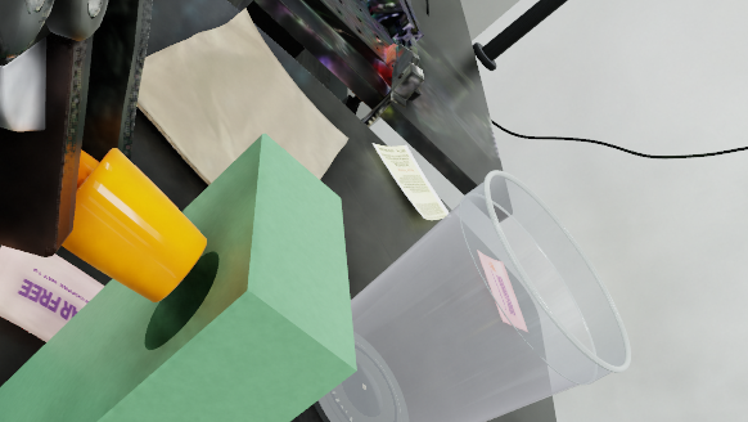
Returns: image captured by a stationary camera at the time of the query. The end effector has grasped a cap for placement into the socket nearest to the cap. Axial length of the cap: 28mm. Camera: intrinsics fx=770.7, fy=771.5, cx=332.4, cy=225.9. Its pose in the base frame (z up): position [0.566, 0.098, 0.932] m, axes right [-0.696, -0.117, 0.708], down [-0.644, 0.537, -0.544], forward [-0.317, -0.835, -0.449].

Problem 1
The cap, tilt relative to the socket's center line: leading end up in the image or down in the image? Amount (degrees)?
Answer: down, 3°
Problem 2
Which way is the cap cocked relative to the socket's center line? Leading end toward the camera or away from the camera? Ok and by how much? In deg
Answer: toward, 7°
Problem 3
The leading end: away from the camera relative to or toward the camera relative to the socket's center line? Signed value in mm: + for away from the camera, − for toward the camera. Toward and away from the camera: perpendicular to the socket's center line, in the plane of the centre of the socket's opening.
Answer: -0.8
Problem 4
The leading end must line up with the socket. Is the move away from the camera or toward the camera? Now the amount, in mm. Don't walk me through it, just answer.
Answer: away, 0.8 mm
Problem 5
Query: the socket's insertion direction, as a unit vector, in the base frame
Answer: [-1.00, -0.10, 0.00]
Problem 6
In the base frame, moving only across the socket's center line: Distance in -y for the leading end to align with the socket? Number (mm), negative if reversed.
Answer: -2.0
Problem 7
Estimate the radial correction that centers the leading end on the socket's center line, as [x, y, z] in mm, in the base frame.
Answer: [-0.2, 2.0, -3.6]
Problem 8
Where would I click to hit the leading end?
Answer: (181, 271)
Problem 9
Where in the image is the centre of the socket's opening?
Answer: (181, 299)
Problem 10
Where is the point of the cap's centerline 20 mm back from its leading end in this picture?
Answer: (93, 200)
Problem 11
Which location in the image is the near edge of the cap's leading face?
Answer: (187, 274)
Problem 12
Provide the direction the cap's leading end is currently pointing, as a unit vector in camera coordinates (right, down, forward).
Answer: [0.72, 0.64, 0.27]
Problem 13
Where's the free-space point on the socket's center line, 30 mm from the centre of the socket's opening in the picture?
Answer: (42, 201)
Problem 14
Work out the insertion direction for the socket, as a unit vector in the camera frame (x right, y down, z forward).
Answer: [0.70, 0.59, 0.40]
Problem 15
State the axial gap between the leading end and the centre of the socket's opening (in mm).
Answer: 3.4 mm
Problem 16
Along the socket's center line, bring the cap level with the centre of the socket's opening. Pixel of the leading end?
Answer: (196, 282)
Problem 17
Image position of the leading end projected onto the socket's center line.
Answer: (166, 289)
